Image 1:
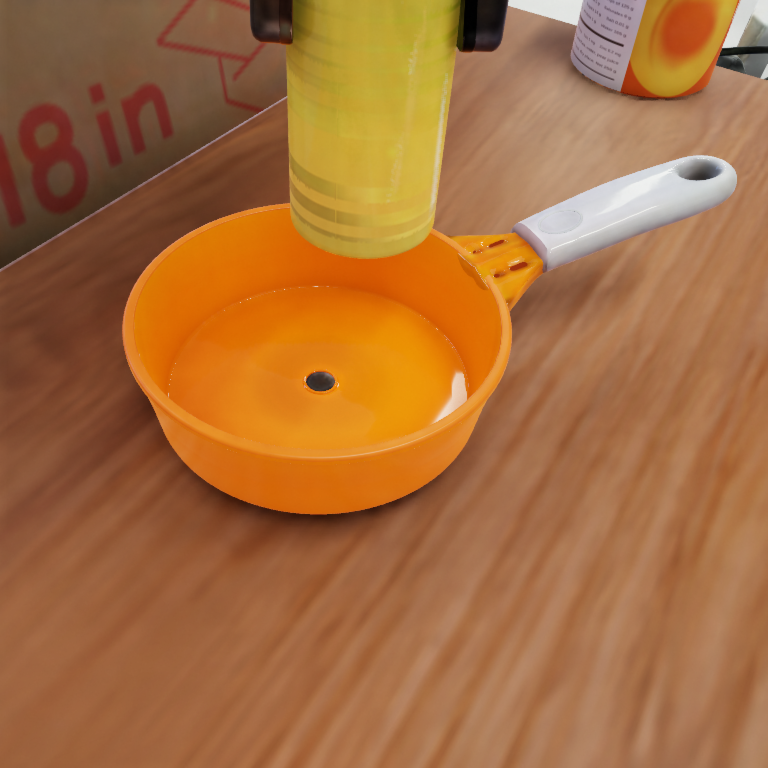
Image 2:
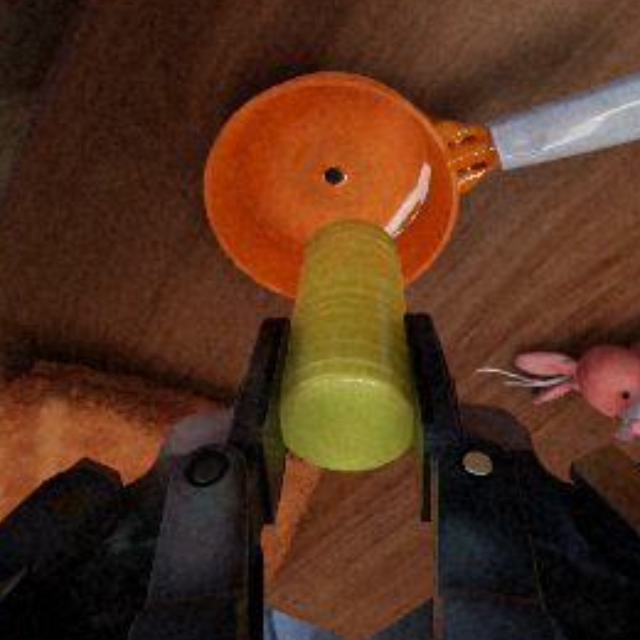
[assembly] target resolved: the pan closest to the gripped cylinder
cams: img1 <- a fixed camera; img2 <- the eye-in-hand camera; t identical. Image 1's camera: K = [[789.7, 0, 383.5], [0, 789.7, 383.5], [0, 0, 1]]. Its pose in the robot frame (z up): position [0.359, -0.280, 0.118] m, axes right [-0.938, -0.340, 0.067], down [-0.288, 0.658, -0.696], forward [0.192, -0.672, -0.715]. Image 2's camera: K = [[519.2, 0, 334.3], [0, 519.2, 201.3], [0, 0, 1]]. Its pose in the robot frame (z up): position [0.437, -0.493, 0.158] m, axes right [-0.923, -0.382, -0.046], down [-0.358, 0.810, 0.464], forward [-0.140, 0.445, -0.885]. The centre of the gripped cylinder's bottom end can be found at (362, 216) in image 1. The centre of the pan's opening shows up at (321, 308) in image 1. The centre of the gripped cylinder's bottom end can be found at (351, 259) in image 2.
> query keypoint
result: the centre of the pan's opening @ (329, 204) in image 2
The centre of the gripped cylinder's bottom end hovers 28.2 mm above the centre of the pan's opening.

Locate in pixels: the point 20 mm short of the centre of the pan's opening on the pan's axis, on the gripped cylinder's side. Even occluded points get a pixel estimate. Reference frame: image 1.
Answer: (322, 237)
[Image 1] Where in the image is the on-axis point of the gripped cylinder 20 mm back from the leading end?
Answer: (367, 126)
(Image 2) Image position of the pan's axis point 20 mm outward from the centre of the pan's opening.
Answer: (326, 234)
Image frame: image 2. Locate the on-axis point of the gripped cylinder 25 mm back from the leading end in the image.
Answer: (349, 313)
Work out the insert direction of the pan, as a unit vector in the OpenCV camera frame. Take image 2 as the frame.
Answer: [0.05, -0.46, 0.88]
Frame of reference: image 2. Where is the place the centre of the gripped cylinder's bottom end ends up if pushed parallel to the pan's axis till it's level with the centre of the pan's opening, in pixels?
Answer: (353, 214)
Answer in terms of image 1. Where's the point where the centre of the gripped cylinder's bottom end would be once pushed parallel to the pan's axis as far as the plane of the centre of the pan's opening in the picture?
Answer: (356, 320)
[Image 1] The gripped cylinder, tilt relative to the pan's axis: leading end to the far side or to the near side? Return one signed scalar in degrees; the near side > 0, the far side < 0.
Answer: -1
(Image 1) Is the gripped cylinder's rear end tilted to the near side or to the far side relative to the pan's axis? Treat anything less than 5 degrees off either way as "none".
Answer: none
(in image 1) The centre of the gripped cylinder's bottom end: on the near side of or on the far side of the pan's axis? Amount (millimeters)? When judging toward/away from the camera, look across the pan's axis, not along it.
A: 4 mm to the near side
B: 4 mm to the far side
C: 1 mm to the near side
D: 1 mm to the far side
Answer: A
